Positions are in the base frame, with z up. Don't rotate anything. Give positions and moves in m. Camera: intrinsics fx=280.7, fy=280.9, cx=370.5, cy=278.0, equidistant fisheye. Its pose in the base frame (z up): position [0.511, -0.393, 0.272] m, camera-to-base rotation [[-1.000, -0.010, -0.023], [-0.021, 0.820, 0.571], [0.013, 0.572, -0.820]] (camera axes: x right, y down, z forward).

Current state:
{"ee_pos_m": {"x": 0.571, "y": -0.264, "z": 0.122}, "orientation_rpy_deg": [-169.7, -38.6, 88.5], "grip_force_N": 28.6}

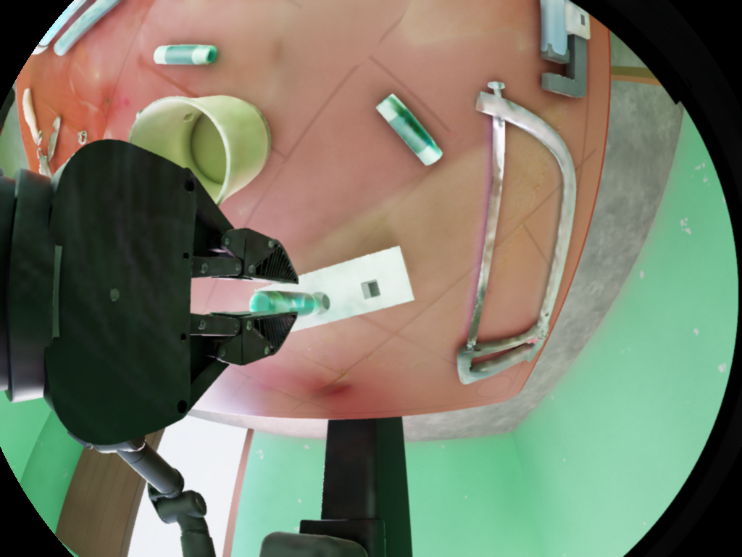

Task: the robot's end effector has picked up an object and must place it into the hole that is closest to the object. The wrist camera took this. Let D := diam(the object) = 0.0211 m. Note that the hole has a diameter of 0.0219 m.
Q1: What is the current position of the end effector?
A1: {"x": 0.571, "y": -0.264, "z": 0.122}
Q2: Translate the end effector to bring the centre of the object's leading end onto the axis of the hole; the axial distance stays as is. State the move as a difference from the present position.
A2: {"x": -0.004, "y": -0.001, "z": 0.000}
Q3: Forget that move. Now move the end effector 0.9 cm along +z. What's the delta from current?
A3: {"x": 0.000, "y": 0.000, "z": 0.009}
